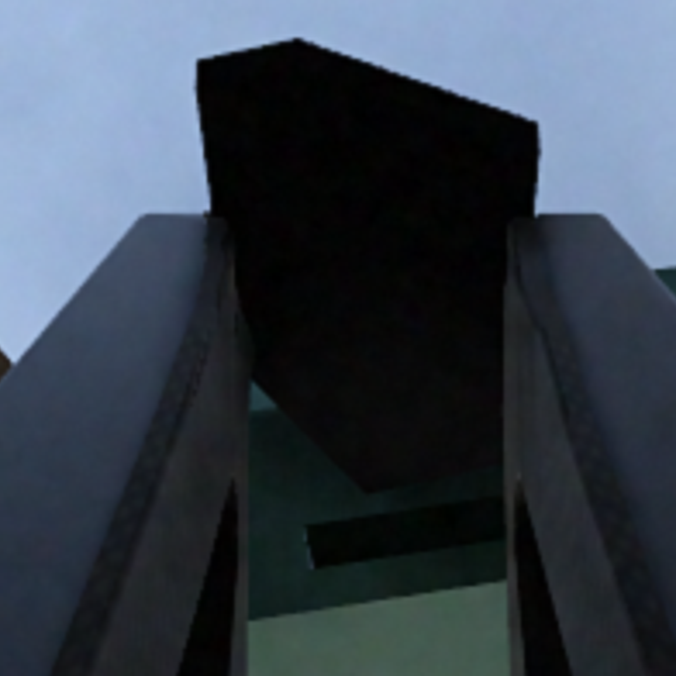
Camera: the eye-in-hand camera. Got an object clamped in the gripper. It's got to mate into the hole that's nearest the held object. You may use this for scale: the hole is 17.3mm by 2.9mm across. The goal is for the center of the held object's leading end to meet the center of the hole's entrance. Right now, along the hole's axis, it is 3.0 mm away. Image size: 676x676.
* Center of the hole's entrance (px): (448, 525)
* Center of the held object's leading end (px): (411, 478)
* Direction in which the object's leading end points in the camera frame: [0.15, 0.63, 0.76]
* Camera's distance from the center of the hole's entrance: 13.6 cm
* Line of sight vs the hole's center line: 24°
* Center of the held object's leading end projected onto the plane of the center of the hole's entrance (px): (414, 499)
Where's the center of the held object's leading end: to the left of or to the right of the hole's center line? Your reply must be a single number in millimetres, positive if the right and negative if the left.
-1.9
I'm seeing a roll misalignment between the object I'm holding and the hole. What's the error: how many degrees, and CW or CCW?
7° CW
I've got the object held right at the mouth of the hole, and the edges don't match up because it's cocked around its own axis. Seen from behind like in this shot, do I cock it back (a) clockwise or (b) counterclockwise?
b
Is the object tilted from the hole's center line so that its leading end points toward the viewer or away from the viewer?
Toward
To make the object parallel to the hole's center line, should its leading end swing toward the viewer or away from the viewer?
Away
